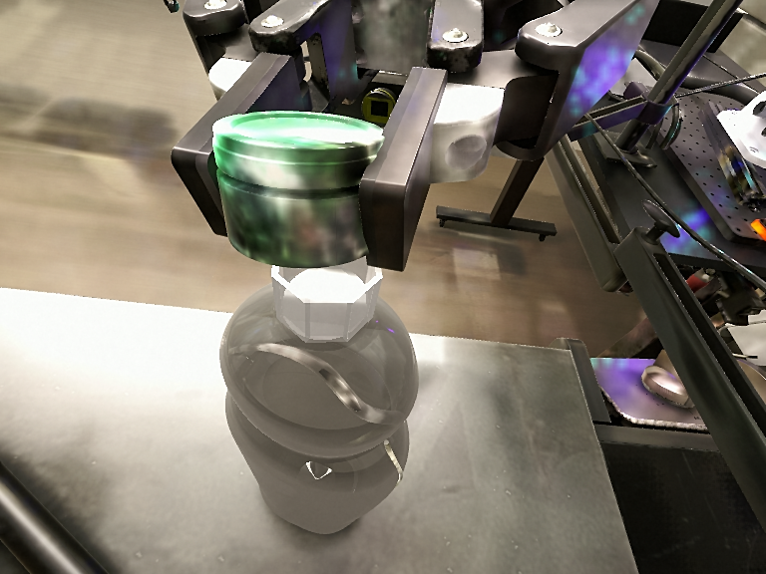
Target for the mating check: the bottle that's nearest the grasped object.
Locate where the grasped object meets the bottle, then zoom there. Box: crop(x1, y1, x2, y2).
crop(140, 80, 450, 390)
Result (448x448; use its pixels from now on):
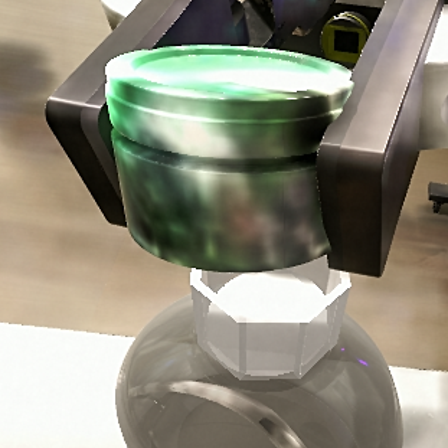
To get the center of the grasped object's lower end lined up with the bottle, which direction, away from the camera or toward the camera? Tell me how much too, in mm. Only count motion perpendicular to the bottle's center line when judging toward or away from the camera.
toward, 0.5 mm
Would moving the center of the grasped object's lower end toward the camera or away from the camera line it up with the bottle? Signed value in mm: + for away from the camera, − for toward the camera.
-0.5
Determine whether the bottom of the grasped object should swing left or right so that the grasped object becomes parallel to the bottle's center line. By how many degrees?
left, 2 degrees
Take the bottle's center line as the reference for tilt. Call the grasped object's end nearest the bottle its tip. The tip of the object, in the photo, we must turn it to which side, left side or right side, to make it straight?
left
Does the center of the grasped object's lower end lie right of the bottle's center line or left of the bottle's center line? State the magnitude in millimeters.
left, 4.3 mm
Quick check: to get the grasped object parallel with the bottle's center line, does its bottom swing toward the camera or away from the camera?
away
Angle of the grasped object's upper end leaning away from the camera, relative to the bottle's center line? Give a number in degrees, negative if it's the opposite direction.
19
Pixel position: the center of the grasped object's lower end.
[243, 217]
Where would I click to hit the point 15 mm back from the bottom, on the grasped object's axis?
[239, 109]
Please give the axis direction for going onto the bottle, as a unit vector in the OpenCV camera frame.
[-0.15, 0.61, 0.78]
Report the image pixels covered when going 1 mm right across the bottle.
6.6
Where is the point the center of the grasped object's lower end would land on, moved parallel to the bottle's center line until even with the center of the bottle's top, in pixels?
[243, 256]
